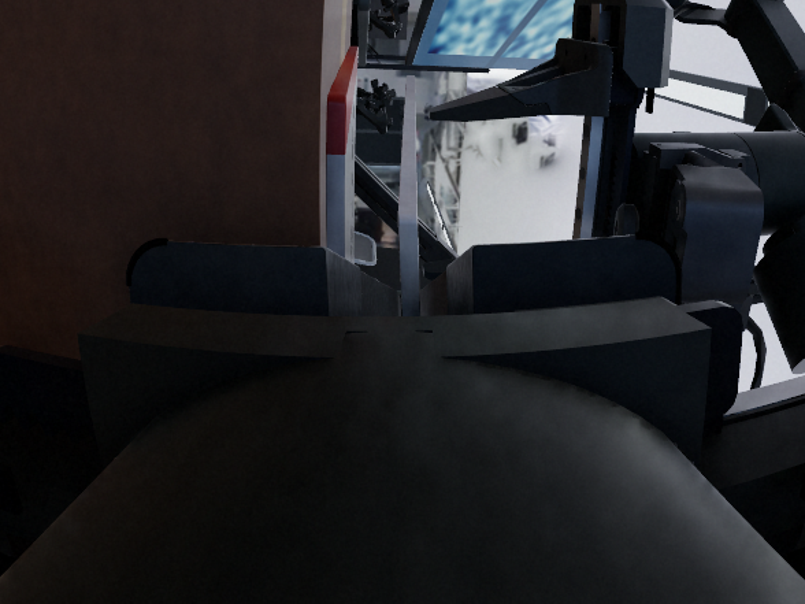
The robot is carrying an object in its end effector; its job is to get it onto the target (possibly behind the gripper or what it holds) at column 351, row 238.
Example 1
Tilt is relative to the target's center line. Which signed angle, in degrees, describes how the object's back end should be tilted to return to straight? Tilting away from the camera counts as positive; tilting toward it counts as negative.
+6°
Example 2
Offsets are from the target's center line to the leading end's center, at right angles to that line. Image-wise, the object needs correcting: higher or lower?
Higher
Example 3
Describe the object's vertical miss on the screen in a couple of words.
Too far down
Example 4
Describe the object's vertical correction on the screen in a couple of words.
Move it up
